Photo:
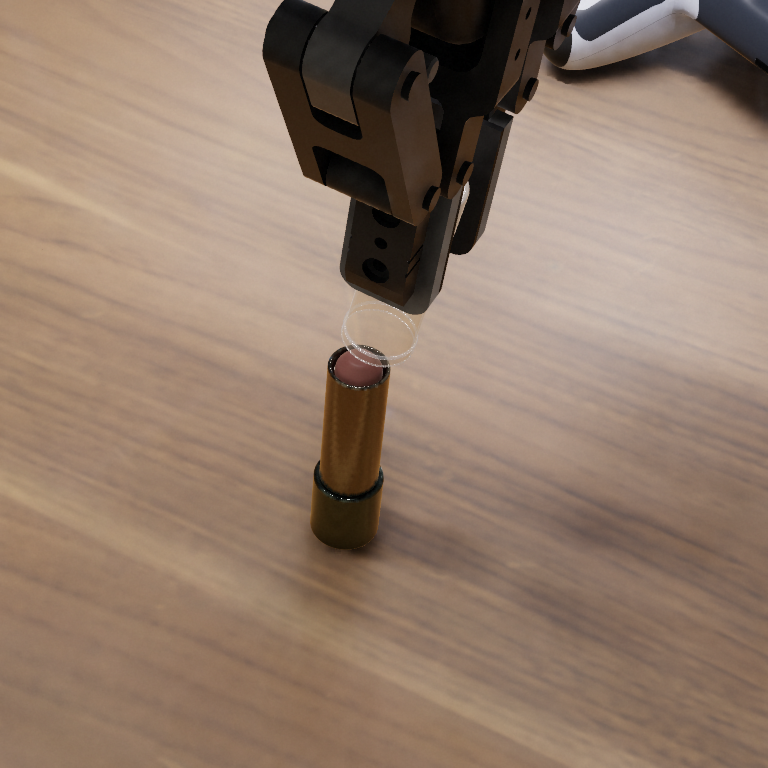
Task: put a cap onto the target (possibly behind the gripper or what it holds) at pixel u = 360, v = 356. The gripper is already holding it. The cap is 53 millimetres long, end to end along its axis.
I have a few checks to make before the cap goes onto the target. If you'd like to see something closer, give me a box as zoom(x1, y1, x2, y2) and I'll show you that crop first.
zoom(320, 290, 430, 400)
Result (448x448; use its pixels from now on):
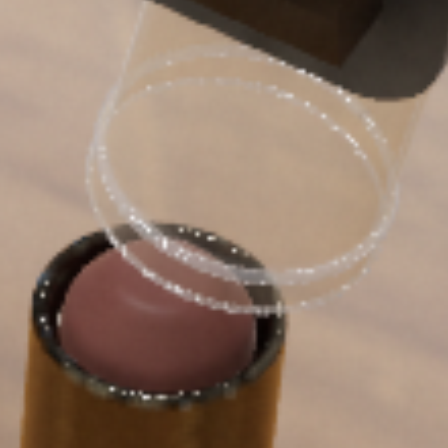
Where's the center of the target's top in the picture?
(163, 272)
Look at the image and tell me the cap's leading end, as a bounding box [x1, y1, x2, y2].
[85, 80, 385, 315]
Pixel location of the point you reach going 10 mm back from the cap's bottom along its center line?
(274, 83)
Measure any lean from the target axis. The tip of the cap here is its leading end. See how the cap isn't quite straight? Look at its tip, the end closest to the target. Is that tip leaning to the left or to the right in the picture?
Left
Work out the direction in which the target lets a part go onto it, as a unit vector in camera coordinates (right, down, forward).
[-0.08, 0.70, 0.71]
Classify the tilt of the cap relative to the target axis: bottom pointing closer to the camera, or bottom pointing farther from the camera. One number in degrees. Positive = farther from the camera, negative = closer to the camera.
3
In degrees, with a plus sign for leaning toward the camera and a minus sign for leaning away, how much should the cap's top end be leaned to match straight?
-3°
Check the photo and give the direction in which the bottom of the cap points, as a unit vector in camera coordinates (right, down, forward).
[-0.22, 0.63, 0.75]
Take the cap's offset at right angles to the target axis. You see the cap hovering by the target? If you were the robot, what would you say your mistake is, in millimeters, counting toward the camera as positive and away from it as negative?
-5 mm
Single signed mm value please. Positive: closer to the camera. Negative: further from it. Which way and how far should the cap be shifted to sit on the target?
5
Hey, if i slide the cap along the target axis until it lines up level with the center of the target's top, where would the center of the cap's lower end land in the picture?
(234, 217)
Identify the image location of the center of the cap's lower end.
(236, 196)
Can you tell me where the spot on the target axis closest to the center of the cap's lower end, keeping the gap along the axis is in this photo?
(165, 251)
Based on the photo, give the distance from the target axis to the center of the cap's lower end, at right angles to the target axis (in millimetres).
6 mm
